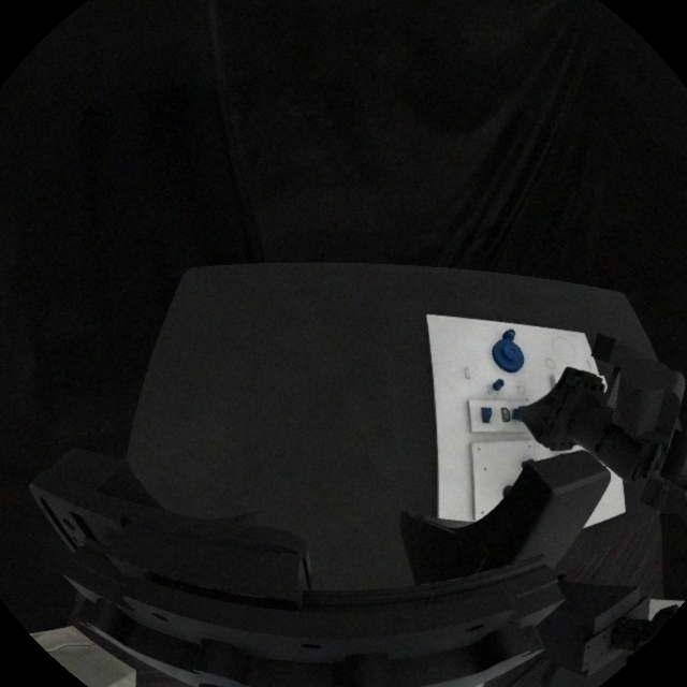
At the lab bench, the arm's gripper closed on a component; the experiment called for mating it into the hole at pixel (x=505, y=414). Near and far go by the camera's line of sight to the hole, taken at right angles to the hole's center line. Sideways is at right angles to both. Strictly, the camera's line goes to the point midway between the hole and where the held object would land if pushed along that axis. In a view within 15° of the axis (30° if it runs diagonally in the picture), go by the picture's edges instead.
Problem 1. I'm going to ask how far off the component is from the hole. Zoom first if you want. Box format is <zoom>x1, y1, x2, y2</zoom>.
<zoom>460, 360, 570, 470</zoom>
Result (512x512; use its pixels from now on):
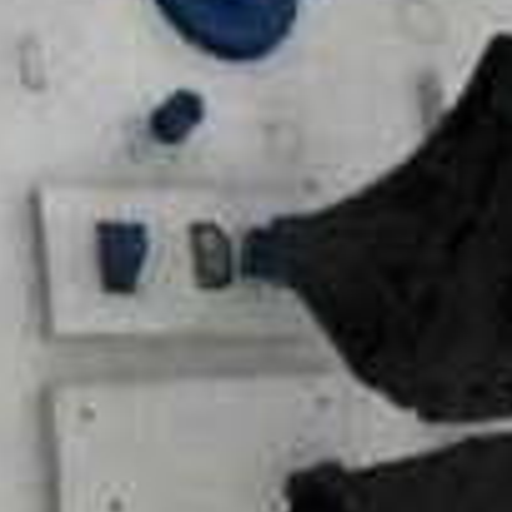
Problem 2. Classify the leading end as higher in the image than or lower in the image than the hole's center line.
lower
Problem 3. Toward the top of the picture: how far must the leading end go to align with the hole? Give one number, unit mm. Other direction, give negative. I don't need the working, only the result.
7.3
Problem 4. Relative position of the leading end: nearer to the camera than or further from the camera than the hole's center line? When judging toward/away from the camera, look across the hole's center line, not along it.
further
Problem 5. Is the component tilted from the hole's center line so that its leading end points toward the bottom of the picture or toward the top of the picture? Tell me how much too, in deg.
Can't tell exactly from this view: somewhere between 29° up and 10° down. I'd look again from closer, or from another side.
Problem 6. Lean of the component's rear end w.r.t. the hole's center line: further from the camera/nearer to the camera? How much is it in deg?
Hard to tell from this view: probably between 19° nearer and 20° further. I'd look again from closer, or from another side.
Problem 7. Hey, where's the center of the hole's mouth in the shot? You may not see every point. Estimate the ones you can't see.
(212, 255)
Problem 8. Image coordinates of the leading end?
(251, 254)
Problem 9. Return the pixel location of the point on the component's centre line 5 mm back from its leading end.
(262, 254)
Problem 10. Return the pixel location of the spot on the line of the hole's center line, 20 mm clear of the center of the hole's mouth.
(243, 234)
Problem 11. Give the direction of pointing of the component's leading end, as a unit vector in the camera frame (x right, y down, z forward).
[-0.22, 0.24, 0.95]
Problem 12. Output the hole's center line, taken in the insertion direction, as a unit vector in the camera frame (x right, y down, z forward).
[-0.03, 0.54, 0.84]
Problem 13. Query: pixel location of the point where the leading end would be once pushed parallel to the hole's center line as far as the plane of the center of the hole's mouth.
(246, 258)
